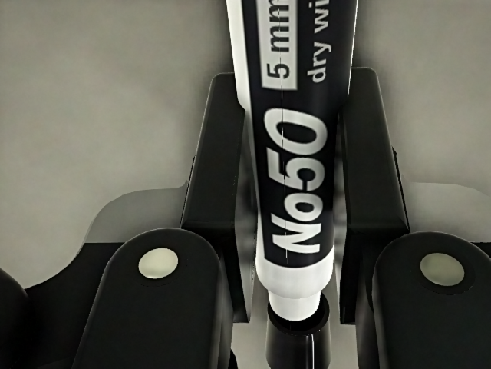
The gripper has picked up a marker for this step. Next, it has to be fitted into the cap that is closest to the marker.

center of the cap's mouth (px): [298, 307]
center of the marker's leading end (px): [294, 298]
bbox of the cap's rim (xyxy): [272, 285, 324, 331]
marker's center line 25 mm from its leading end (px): [293, 229]
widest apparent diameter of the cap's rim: 53 px
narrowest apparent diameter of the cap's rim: 46 px
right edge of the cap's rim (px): [324, 308]
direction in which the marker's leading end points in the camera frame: [0.08, 0.73, 0.68]
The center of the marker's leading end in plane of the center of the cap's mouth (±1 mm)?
no
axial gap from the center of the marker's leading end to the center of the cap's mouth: 6.3 mm
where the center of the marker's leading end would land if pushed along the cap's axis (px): [294, 312]
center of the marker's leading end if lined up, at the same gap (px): [298, 293]
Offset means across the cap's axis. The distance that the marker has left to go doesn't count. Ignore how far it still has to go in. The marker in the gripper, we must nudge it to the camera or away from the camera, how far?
Away from the camera, 1.5 mm.
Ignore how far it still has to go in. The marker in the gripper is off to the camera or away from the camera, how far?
To the camera, 1.5 mm.
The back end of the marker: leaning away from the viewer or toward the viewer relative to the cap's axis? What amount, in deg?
0 deg
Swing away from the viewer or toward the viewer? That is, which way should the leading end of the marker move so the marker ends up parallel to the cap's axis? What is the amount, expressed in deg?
0 deg
